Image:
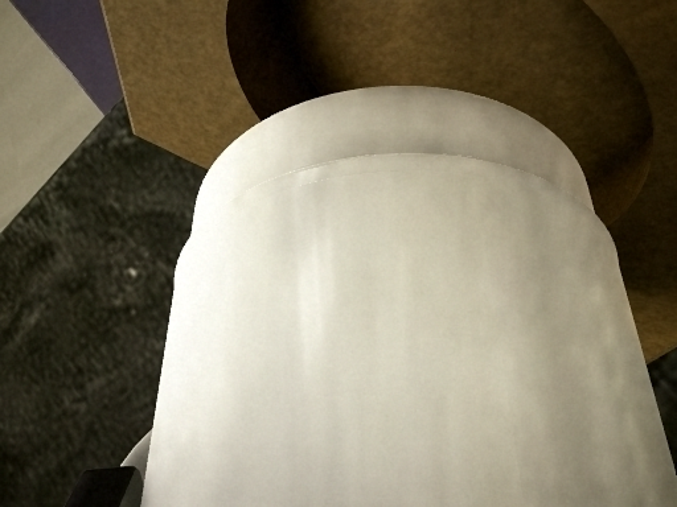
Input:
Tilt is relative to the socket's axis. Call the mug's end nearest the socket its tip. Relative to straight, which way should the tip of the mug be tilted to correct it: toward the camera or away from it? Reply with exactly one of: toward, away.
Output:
toward
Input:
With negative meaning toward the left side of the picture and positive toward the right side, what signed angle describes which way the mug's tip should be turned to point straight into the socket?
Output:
+24°
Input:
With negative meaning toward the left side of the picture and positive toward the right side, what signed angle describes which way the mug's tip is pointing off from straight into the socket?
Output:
-24°
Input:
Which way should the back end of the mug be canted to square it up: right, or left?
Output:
It should be canted left.
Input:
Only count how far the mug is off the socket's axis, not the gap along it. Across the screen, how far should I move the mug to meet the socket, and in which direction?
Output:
4.1 mm to the left
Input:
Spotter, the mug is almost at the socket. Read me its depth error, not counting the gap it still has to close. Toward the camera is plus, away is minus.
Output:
-10.8 mm
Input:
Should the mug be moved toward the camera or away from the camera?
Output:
toward the camera
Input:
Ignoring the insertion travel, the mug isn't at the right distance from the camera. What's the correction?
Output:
Bring it closer to the camera.
